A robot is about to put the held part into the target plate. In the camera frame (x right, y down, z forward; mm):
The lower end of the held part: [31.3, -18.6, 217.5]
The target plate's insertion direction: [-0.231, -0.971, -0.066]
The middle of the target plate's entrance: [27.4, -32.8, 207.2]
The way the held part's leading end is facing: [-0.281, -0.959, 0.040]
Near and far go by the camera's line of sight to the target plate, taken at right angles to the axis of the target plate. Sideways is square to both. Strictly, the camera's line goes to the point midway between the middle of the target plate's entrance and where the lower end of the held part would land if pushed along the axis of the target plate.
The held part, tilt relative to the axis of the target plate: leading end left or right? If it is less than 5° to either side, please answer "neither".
neither
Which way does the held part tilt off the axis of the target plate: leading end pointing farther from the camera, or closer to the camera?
Farther
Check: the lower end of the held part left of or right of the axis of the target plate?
Left
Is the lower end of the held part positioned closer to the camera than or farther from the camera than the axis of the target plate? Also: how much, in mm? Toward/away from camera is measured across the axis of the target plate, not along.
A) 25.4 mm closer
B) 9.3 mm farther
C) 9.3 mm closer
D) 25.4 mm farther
B
